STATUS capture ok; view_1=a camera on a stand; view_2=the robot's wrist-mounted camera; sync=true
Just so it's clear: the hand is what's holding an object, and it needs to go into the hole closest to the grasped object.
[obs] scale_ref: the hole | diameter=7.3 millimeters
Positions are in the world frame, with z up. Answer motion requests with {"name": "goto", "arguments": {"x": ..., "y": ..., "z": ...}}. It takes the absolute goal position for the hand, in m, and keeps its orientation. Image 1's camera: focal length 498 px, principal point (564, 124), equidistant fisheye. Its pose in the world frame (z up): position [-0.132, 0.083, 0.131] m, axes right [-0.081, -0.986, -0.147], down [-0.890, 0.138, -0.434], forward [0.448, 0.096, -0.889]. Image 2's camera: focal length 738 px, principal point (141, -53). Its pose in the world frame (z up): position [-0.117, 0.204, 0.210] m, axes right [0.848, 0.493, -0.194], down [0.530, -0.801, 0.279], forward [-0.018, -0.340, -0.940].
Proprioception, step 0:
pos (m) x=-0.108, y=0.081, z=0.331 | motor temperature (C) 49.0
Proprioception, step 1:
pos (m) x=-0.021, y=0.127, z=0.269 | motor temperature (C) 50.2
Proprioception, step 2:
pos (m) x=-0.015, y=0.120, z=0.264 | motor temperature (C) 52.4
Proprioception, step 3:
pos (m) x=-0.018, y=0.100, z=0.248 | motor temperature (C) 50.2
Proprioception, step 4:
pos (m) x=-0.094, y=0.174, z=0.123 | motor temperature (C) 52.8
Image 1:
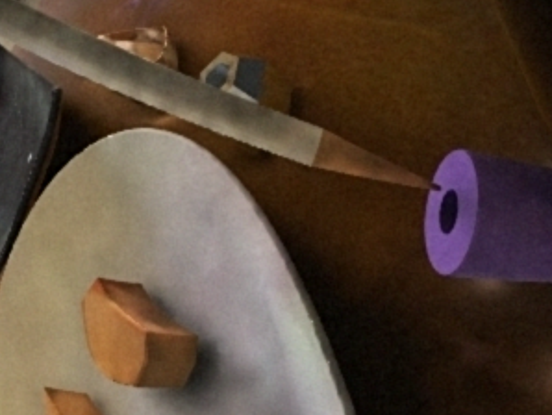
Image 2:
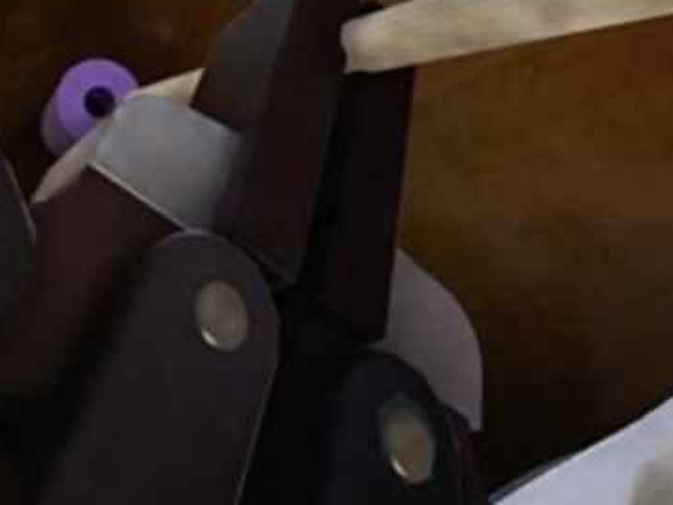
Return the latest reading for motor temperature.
52.8 C
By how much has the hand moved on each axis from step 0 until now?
x=0.014, y=0.093, z=-0.208
